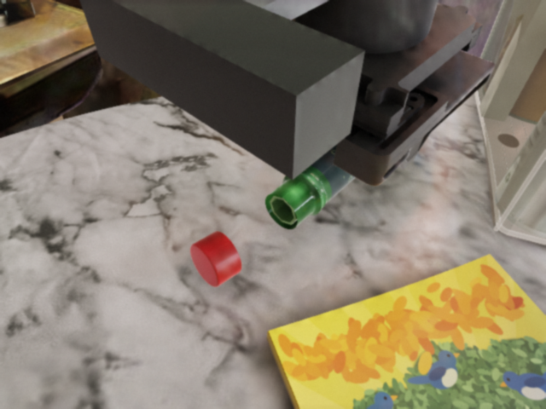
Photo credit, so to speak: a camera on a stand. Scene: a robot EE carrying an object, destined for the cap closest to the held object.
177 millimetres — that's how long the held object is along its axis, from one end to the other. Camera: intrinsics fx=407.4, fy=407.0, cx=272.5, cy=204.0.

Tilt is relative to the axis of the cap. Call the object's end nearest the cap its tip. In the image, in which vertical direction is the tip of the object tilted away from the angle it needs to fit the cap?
Down

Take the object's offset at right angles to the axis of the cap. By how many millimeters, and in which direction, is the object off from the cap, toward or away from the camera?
5 mm toward the camera

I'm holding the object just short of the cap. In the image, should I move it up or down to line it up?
down

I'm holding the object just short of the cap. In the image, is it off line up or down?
up

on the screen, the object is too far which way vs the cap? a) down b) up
b
